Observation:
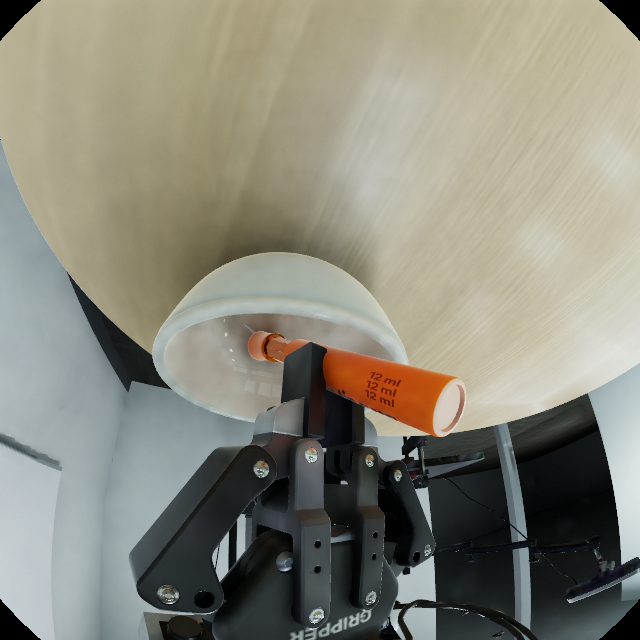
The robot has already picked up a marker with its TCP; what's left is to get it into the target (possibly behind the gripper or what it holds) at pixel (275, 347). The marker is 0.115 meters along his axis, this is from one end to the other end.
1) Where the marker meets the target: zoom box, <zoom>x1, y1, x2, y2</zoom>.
<zoom>220, 290, 320, 390</zoom>
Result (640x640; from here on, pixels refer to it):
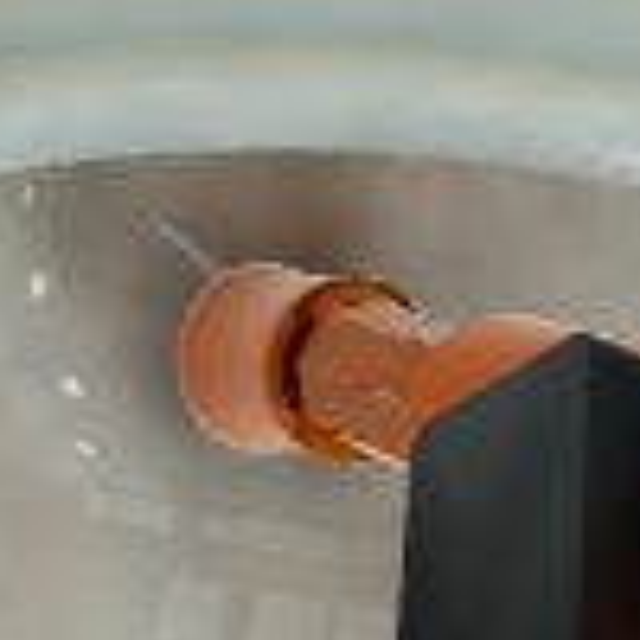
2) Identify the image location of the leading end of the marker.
[363, 373]
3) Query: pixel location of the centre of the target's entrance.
[356, 369]
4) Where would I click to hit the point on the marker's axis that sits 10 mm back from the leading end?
[410, 390]
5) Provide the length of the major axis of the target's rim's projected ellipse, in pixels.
160
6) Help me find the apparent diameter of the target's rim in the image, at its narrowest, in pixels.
147
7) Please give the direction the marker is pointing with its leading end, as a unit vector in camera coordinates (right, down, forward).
[-0.54, -0.07, 0.84]
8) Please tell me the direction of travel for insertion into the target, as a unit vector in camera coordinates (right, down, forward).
[-0.51, 0.04, 0.86]
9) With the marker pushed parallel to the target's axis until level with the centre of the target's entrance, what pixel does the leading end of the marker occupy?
[356, 372]
